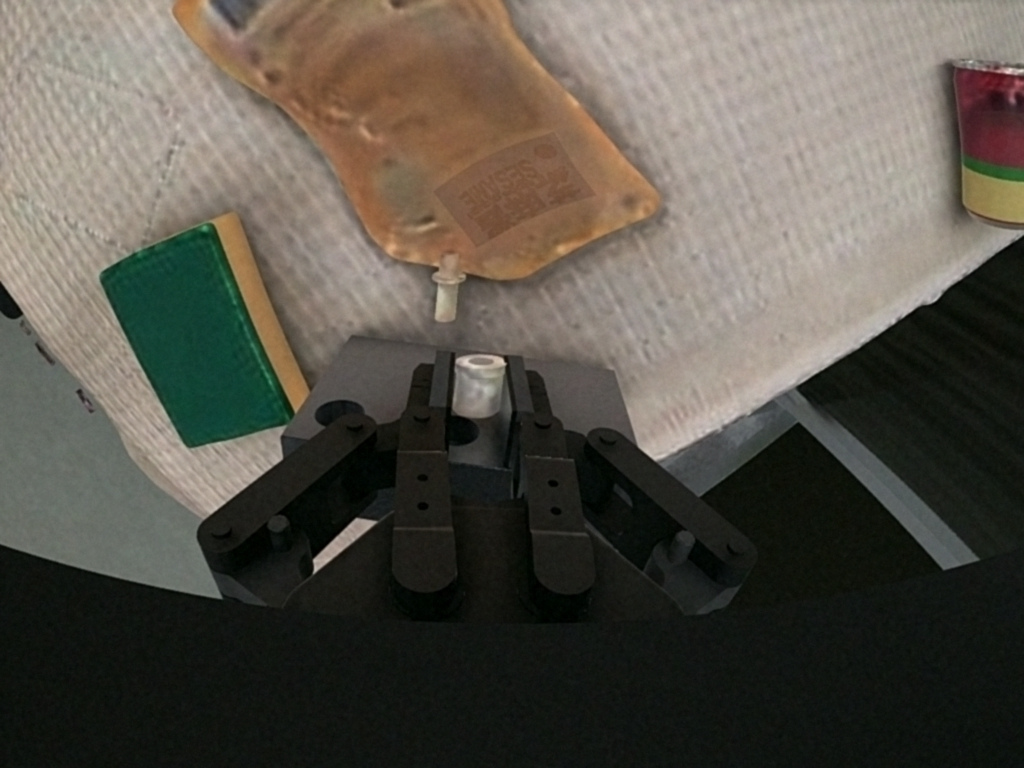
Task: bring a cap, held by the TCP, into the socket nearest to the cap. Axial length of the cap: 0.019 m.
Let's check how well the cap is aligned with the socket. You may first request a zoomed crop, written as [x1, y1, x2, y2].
[400, 340, 540, 480]
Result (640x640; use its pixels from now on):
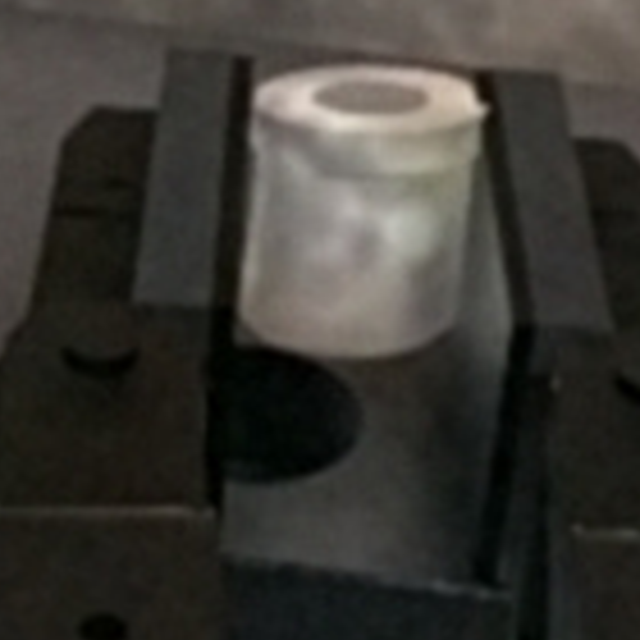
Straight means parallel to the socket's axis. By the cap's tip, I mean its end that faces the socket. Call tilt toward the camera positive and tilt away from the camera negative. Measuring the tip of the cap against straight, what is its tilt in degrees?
+11.9°
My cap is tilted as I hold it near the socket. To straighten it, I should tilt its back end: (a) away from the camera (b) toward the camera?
b
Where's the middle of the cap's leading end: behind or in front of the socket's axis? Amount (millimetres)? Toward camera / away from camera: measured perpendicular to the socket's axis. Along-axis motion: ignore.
behind, 3.4 mm
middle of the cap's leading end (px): (341, 328)
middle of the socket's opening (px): (243, 411)
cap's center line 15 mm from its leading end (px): (363, 139)
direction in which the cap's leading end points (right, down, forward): [-0.13, 0.95, 0.29]
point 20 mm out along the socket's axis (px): (265, 182)
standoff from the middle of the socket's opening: 6.2 mm
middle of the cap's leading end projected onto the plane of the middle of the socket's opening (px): (333, 395)
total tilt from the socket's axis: 11.9 deg
